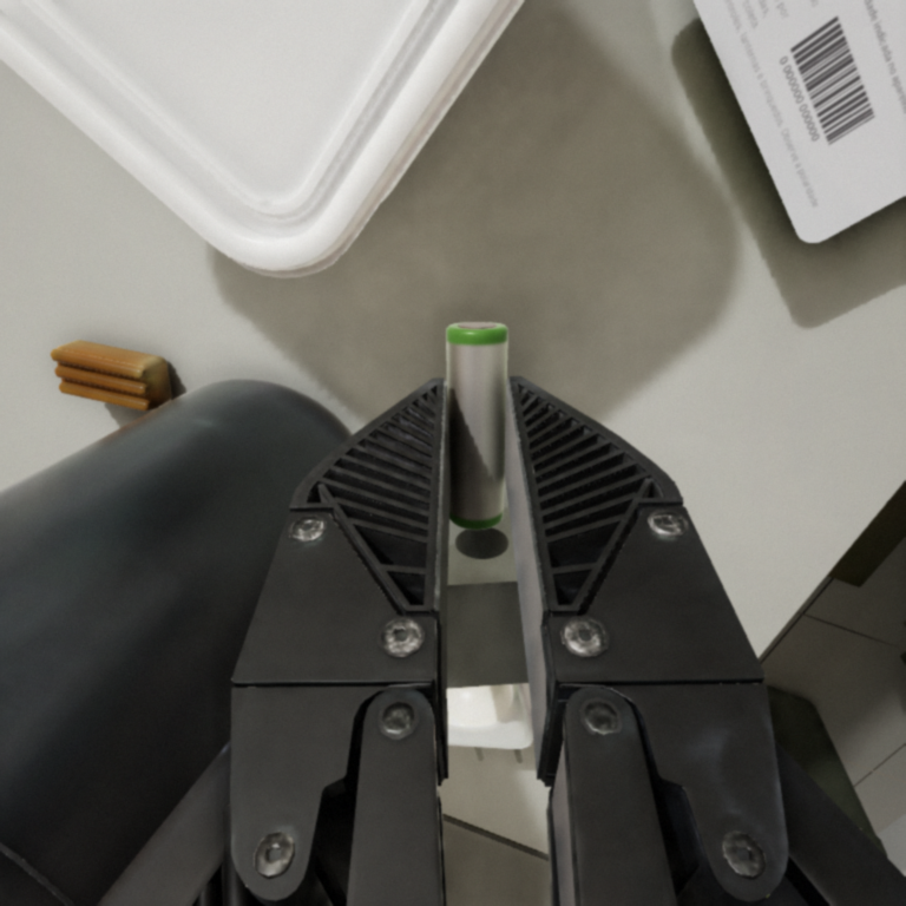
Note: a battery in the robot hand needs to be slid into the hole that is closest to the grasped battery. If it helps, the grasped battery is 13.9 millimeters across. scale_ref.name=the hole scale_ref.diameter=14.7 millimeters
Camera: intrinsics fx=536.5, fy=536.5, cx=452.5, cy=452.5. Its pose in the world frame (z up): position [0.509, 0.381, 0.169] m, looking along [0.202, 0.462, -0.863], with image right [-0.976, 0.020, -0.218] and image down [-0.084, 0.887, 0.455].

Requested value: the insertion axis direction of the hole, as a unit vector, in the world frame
[0.00, 1.00, 0.00]

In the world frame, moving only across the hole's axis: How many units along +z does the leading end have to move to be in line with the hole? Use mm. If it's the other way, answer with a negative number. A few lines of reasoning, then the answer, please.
Move right ≈ 1.6 mm, along [-0.98, 0.00, -0.17]
Move to the far side ≈ 4.7 mm, along [0.17, 0.00, -0.98]
z: 1.6 × -0.17 + 4.7 × -0.98 = -4.9 mm
Final answer: -4.9

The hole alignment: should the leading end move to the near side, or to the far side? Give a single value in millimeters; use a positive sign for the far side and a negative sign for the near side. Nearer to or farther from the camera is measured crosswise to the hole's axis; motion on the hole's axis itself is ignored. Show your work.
Leading end at [475, 521], hole at [481, 542]
Gap along the axis ≈ 10.1 mm
Pushed straight in, it lands at [475, 552]
Its miss has a component of 10.8 px to the near side
Scale that way ≈ 2.27 px/mm
Offset = 10.8 / 2.27 = 4.8 mm
Final answer: 4.8

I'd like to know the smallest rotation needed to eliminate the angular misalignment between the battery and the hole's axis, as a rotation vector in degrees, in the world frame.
[-6, 0, -1]

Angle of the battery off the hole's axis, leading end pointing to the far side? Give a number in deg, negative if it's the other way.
-6

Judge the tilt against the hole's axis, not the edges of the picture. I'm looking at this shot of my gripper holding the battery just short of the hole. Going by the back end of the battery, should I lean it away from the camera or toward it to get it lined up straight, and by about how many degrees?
Toward the camera, 6°

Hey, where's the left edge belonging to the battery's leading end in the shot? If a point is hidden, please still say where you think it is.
[450, 521]

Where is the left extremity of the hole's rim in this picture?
[455, 541]

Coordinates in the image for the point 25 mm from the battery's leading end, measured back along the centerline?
[476, 430]

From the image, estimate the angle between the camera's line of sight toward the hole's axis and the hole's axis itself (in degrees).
53

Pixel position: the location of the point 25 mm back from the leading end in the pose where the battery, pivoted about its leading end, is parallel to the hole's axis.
[475, 434]
